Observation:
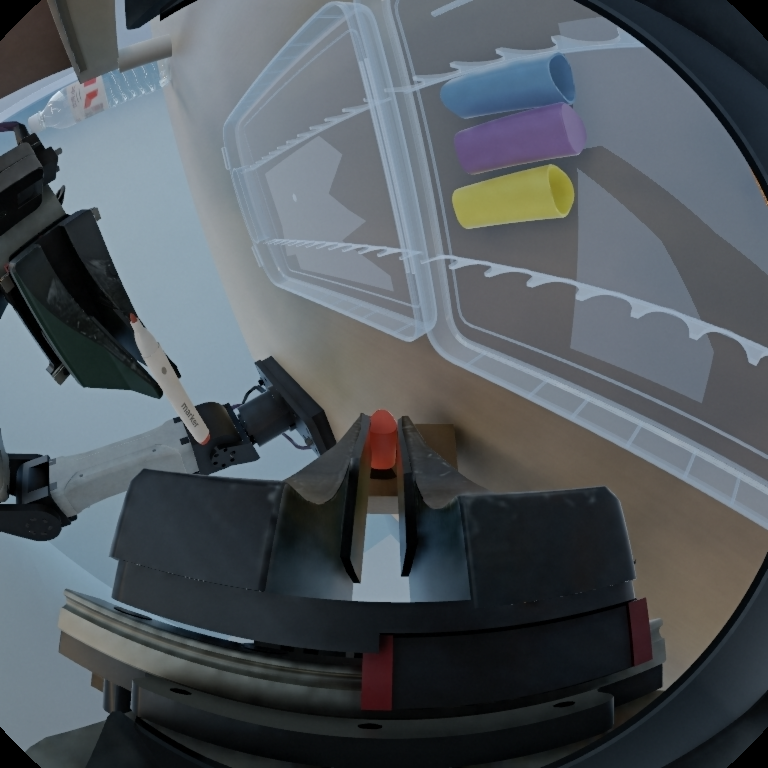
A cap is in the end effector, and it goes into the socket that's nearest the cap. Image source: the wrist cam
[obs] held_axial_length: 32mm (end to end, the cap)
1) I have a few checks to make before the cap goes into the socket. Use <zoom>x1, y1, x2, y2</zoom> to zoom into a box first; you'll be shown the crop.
<zoom>330, 400, 430, 500</zoom>
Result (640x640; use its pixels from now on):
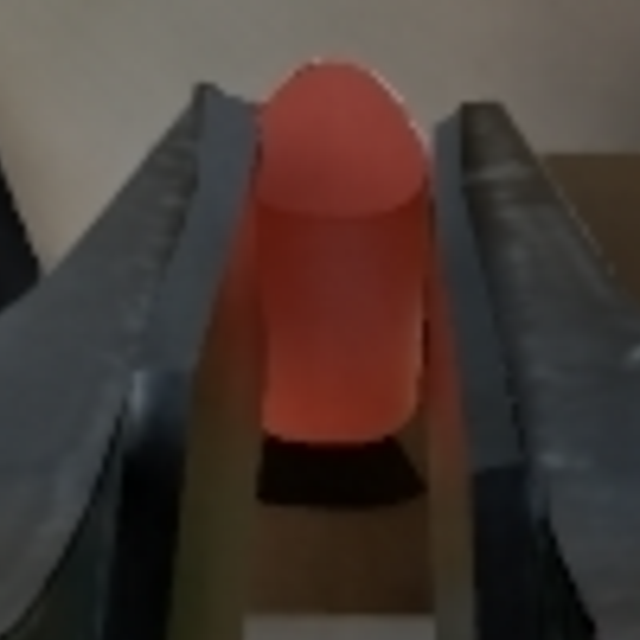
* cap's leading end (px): [329, 375]
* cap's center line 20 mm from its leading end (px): [331, 241]
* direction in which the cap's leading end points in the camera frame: [-0.01, 0.62, 0.79]
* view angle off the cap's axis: 26 deg
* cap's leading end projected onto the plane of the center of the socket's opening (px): [329, 385]
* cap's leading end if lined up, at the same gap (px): [330, 400]
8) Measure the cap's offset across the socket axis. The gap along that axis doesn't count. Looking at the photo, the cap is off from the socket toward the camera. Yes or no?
No
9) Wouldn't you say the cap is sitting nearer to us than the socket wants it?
No
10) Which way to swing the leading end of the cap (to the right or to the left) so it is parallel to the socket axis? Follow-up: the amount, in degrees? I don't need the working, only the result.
0 deg
